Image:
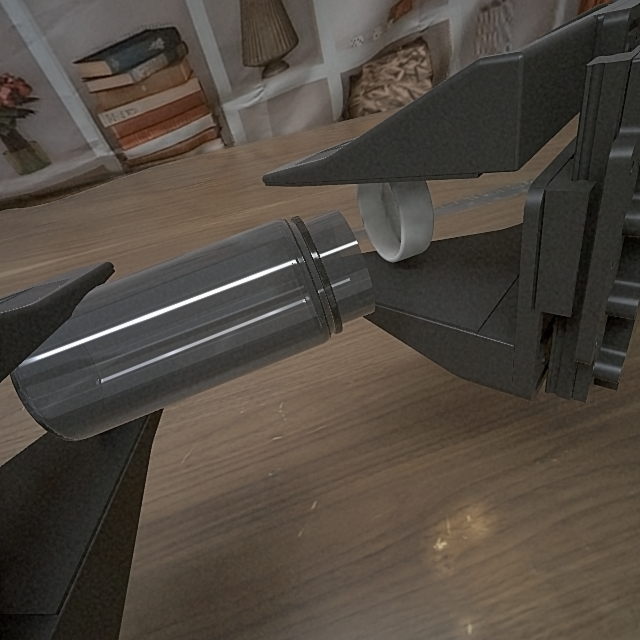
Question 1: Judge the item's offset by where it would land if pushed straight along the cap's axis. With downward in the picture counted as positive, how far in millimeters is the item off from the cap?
+11.8 mm
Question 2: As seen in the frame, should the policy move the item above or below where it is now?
Above
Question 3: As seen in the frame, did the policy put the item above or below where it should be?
Below
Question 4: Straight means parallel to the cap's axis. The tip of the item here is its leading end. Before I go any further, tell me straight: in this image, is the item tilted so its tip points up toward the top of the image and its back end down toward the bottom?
Yes
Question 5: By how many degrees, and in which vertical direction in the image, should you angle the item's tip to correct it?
2.2° down
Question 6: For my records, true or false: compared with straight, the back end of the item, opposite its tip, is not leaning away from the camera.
False
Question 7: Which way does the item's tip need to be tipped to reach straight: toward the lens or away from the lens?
Away from the lens, by 5.2°.
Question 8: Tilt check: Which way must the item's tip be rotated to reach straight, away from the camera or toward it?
The tip must be rotated 5.2° away from the camera.
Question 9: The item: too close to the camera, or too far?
Too close
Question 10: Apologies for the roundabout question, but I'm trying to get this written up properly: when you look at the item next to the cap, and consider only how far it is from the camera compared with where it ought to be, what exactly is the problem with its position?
It's too close to the camera
